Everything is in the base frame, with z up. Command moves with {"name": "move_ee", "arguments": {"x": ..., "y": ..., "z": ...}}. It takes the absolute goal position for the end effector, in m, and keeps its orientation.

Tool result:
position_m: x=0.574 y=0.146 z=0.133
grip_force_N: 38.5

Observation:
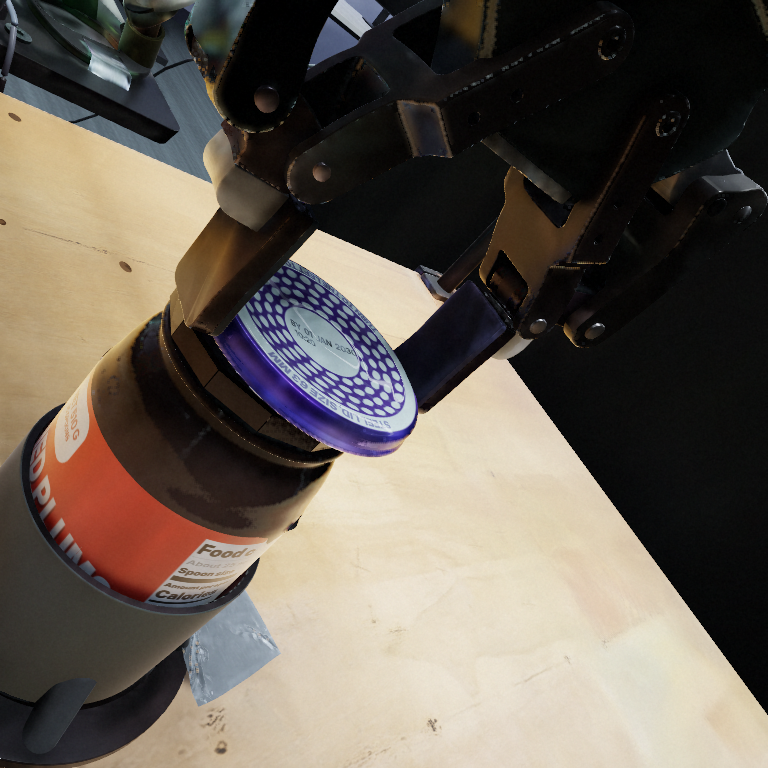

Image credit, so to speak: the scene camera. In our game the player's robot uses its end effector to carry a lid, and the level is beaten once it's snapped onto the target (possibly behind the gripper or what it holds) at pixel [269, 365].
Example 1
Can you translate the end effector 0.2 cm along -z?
{"name": "move_ee", "arguments": {"x": 0.574, "y": 0.146, "z": 0.131}}

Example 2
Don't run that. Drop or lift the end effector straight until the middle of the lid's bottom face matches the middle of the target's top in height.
{"name": "move_ee", "arguments": {"x": 0.574, "y": 0.146, "z": 0.122}}
